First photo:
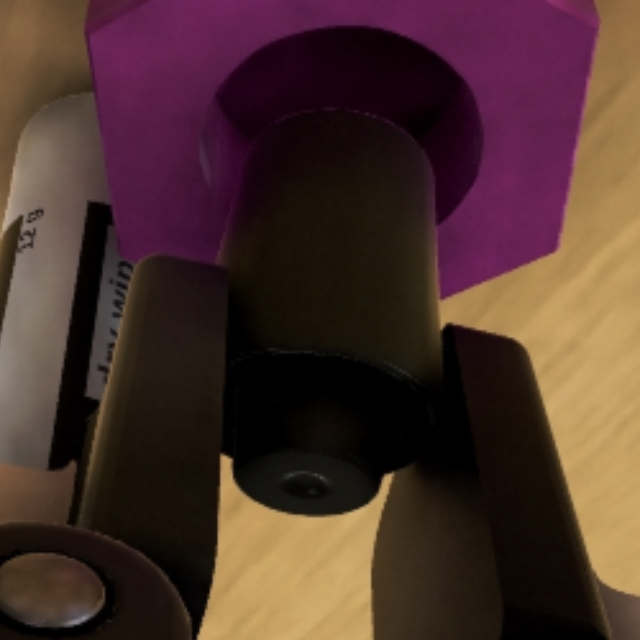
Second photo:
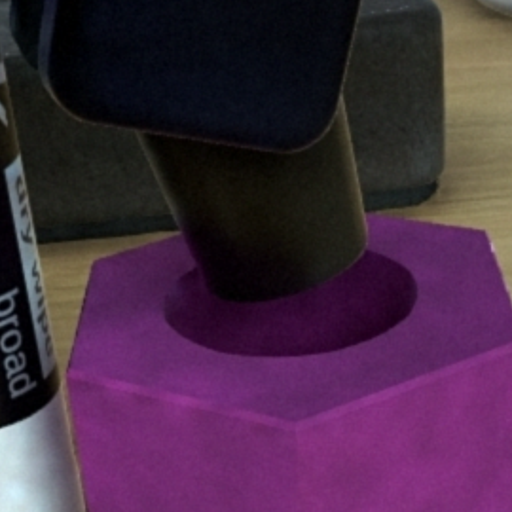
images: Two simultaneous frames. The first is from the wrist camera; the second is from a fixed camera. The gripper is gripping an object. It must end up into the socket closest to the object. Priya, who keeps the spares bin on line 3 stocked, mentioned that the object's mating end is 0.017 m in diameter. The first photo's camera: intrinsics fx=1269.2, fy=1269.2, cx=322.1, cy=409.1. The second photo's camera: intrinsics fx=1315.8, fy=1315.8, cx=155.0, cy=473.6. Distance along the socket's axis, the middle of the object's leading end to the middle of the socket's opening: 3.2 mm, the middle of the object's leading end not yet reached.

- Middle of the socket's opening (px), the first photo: (341, 152)
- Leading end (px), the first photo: (338, 175)
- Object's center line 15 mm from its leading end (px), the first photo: (321, 331)
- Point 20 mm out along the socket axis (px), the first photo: (352, 325)
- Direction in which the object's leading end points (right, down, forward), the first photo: [0.09, -0.85, 0.52]
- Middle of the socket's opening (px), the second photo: (289, 295)
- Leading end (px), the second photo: (286, 260)
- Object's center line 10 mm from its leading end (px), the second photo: (254, 157)
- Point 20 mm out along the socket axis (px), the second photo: (275, 75)
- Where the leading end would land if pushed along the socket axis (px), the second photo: (288, 293)
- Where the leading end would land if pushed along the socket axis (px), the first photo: (336, 150)
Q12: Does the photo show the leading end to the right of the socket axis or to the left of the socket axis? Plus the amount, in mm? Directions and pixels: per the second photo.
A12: 0.1 mm left
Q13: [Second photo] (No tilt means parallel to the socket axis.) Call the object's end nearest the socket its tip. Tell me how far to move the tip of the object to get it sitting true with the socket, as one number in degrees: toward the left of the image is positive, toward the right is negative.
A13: 13°
